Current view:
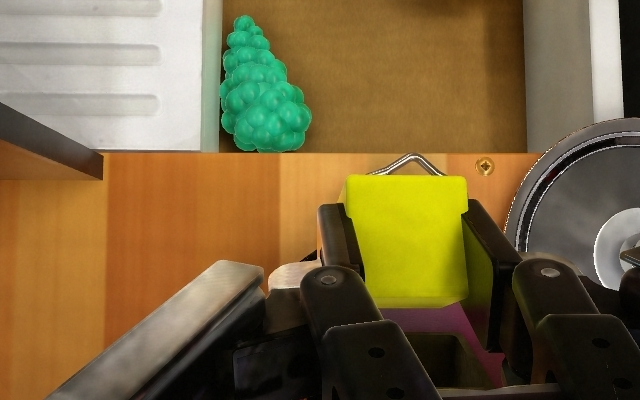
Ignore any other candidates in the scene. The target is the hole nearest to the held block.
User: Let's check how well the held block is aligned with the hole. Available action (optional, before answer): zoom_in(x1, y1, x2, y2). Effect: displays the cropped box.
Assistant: zoom_in(250, 110, 540, 400)
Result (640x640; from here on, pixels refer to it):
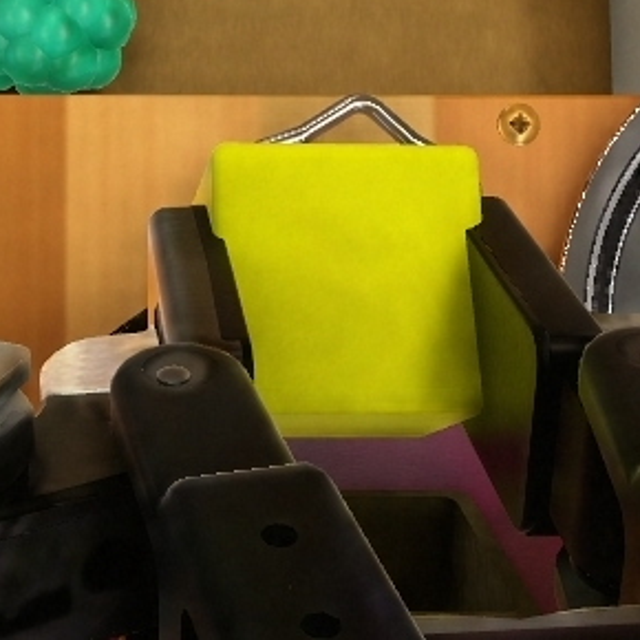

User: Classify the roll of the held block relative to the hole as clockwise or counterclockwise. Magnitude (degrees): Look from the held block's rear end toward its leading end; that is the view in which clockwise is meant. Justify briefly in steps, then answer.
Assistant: Across its leading end, its midline runs from (202, 426) to (459, 426)
Matched to the hole, that would run from (202, 427) to (460, 426)
So it's rolled about 2° counterclockwise
=> counterclockwise, 2°

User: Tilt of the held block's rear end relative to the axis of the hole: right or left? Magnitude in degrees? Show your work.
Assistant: Leading end at (331, 426)
20 mm back along its center line: (325, 252)
If it were straight, that would be at (340, 253)
The difference has a component of 15.8 px left
At about 8.94 px/mm, that's 15.8 / 8.94 = 1.8 mm
Its rear end leans asin(1.8 / 20) = 5° that way, so its leading end points right
=> left, 5°

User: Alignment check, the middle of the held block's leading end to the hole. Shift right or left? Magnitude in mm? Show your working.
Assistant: Leading end at (331, 426), hole at (352, 548)
Gap along the axis ≈ 17.4 mm
Pushed straight in, it lands at (325, 571)
Its miss has a component of 26.1 px left
Scale that way ≈ 8.65 px/mm
Offset = 26.1 / 8.65 = 3.0 mm
=> right, 3.0 mm

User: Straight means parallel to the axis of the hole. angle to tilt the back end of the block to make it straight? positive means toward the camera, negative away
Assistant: +25°

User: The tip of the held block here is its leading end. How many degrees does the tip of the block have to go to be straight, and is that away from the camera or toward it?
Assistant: 25°, away from the camera

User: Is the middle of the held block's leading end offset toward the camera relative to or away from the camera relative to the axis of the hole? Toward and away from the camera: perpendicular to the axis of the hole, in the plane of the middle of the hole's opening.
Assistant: toward

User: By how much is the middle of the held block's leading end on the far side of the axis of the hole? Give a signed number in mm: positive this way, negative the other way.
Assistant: -6.8

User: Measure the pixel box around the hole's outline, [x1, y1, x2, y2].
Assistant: [209, 494, 522, 612]

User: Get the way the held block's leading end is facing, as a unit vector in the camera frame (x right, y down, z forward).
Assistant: [0.01, 0.97, -0.25]

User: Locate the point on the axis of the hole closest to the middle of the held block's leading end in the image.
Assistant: (359, 408)
